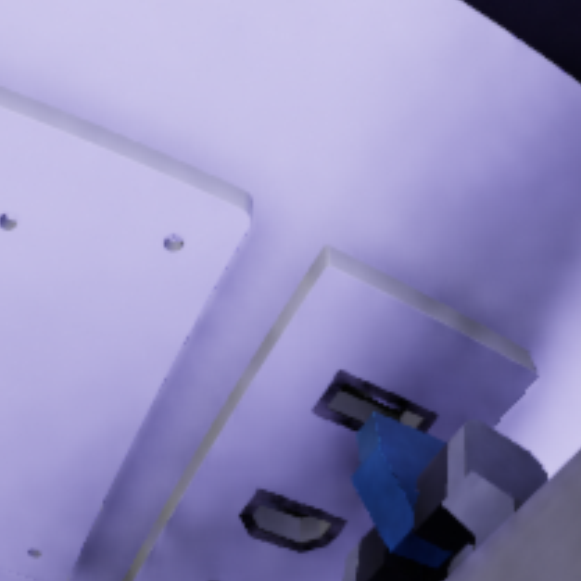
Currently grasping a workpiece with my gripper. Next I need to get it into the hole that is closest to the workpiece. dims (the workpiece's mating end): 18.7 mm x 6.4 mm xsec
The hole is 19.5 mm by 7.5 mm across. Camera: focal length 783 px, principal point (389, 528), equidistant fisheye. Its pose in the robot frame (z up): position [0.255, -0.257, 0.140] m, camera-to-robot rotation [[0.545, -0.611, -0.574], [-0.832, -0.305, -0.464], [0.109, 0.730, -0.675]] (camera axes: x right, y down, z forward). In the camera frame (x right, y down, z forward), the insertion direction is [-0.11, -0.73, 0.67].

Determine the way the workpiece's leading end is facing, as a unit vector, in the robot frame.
[0.00, 0.02, -1.00]

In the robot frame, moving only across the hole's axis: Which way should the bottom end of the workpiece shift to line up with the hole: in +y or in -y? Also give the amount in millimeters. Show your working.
Move right ≈ -4.9 mm, along [0.65, -0.76, 0.00]
Move away from the camera ≈ 1.7 mm, along [-0.76, -0.65, 0.00]
y: -4.9 × -0.76 + 1.7 × -0.65 = 2.6 mm
=> +y, 2.6 mm

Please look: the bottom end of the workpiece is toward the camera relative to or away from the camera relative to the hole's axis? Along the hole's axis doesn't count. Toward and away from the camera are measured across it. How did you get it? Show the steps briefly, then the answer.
Leading end at (406, 440), hole at (376, 413)
Gap along the axis ≈ 11.6 mm
Pushed straight in, it lands at (398, 403)
Its miss has a component of 6.5 px toward the camera
Scale that way ≈ 3.82 px/mm
Offset = 6.5 / 3.82 = 1.7 mm
=> Toward

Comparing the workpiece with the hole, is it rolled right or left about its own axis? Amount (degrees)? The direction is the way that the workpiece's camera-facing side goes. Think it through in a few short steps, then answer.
Across its leading end, its midline runs from (364, 423) to (445, 456)
Matched to the hole, that would run from (364, 422) to (444, 456)
So it's rolled about 0°
=> 0°

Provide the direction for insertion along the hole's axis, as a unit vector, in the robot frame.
[0.00, 0.00, -1.00]

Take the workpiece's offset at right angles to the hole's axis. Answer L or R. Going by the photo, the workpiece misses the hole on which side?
R

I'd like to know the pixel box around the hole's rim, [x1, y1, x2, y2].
[325, 382, 425, 442]

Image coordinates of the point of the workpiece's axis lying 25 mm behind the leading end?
(426, 537)

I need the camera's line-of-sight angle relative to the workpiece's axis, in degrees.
42°

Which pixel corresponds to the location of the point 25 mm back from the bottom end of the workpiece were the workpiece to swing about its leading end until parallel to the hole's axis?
(424, 536)
